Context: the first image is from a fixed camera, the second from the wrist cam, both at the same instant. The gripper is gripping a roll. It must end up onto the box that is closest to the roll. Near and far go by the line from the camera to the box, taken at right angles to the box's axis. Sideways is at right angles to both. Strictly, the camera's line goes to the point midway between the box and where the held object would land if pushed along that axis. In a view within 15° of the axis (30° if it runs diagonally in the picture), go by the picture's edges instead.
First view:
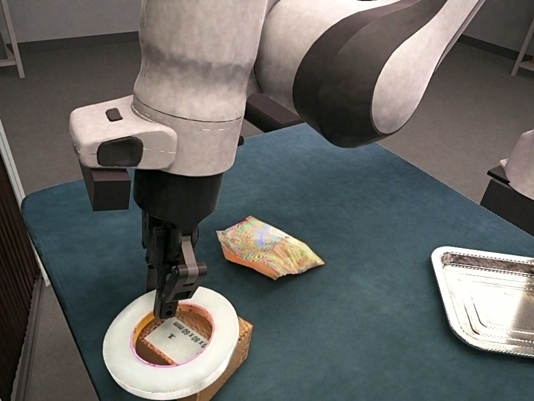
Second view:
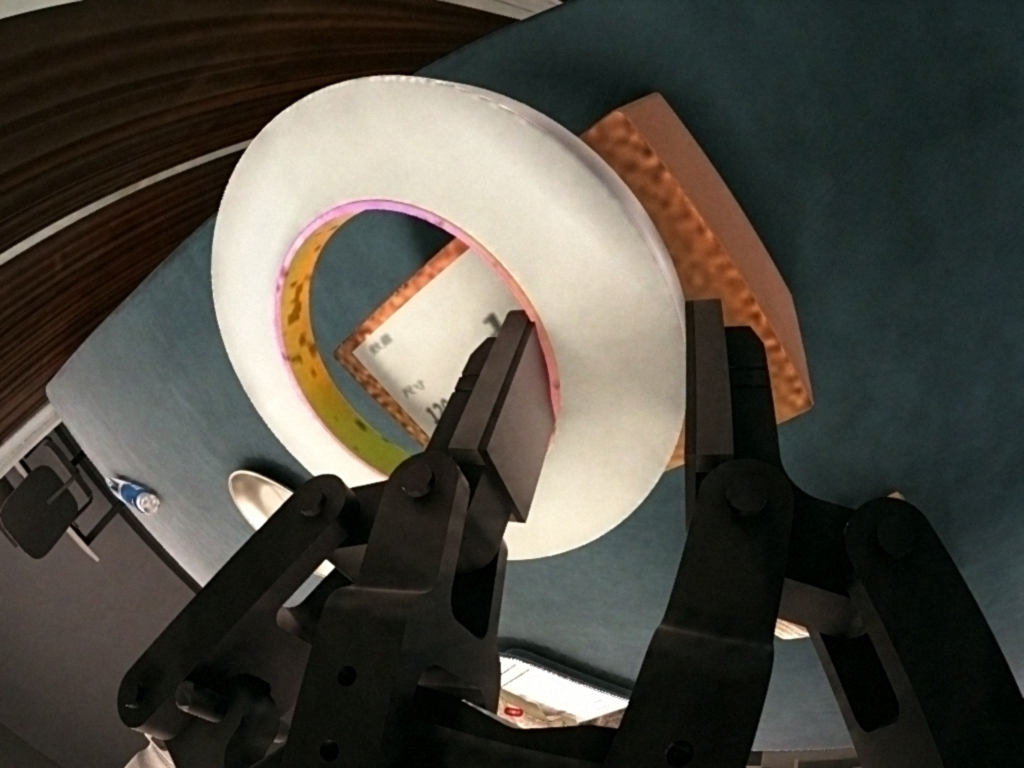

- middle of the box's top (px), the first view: [184, 324]
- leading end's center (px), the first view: [175, 339]
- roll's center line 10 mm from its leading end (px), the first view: [174, 332]
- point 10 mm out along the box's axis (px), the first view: [184, 317]
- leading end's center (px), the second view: [428, 352]
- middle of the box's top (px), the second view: [543, 380]
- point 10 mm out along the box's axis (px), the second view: [532, 403]
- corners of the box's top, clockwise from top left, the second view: [329, 356], [610, 96], [820, 413], [506, 529]
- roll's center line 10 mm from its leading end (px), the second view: [408, 373]
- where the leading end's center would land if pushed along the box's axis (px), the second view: [448, 329]
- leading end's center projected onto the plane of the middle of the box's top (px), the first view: [175, 346]

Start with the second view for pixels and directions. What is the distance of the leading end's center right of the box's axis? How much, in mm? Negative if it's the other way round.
-28.0

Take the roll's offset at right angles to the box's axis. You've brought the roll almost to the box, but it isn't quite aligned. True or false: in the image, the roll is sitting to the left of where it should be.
True

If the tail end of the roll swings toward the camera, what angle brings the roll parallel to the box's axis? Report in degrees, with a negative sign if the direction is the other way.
-4
